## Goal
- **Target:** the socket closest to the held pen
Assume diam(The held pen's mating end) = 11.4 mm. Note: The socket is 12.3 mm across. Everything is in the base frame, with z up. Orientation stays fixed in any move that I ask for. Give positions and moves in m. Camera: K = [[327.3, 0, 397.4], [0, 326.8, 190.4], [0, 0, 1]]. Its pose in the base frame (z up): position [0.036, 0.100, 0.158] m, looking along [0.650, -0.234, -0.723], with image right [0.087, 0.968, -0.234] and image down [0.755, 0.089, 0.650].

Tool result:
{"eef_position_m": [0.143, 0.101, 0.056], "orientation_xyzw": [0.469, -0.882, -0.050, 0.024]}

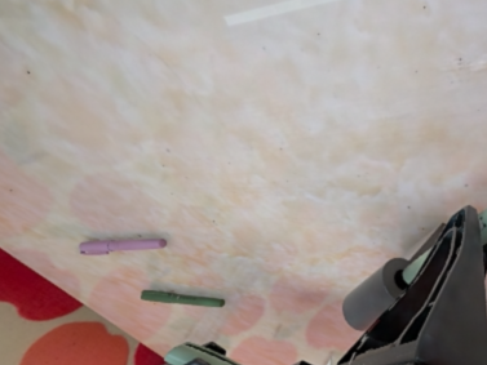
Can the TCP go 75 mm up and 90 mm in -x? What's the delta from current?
[-0.090, 0.000, 0.075]
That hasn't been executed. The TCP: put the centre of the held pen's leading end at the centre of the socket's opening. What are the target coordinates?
[0.143, 0.098, 0.059]
